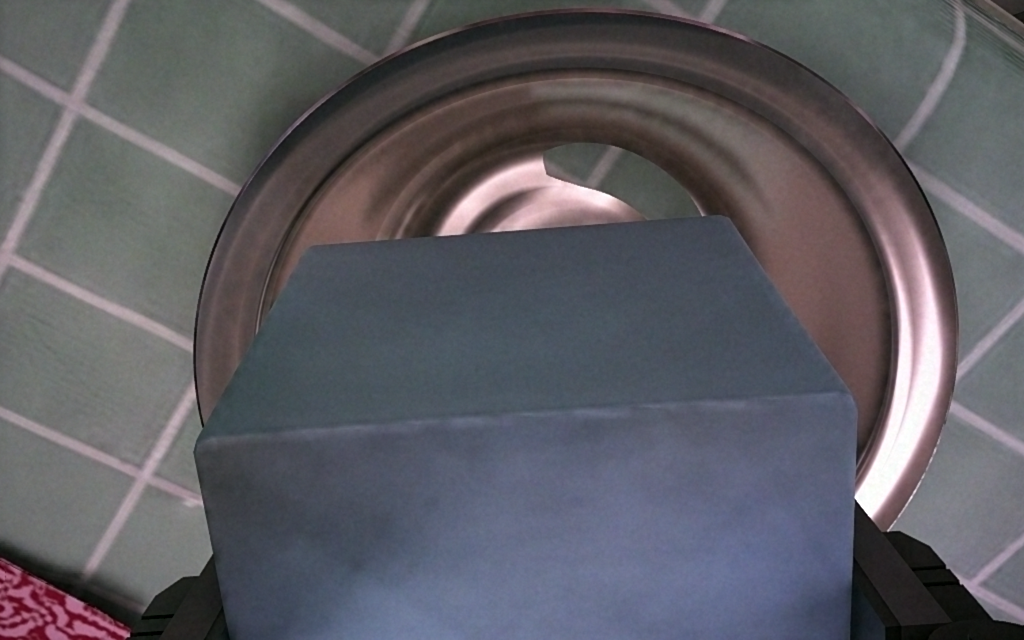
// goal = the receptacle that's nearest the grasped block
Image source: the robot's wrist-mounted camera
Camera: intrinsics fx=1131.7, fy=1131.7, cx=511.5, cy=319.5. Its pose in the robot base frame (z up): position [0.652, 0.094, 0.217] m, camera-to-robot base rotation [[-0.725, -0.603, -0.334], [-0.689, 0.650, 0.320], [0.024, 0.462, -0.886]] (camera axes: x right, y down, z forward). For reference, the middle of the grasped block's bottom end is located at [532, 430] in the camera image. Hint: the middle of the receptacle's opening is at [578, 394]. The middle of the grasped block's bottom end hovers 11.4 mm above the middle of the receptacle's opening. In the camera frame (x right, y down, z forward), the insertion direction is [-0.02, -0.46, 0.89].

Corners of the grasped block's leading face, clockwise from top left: [300, 244], [735, 211], [737, 595], [355, 621]
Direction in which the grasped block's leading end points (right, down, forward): [-0.01, -0.35, 0.94]
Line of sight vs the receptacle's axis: 32°
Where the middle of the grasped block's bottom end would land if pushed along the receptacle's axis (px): [530, 395]
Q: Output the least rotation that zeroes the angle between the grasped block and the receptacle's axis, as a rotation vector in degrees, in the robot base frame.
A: [-4, -5, 0]
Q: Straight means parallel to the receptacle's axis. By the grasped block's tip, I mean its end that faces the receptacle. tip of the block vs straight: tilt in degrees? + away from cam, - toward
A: +7°
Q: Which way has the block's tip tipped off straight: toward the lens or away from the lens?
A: Away from the lens, by 7°.
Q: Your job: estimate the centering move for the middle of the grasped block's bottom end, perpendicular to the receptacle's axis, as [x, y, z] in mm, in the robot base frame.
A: [-6.2, -5.9, 0.0]
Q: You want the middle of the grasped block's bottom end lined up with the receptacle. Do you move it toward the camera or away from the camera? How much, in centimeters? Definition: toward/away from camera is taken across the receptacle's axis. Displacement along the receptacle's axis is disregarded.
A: Away, 0.10 cm
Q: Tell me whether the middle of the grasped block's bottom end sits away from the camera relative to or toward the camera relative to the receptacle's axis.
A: Toward
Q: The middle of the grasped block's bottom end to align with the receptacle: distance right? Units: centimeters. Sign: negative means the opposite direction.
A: 0.85
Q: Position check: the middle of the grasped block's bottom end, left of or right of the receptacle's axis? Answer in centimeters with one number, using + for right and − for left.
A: -0.85
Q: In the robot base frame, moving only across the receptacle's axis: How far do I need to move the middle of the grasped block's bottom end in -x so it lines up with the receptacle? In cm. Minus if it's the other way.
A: 0.62
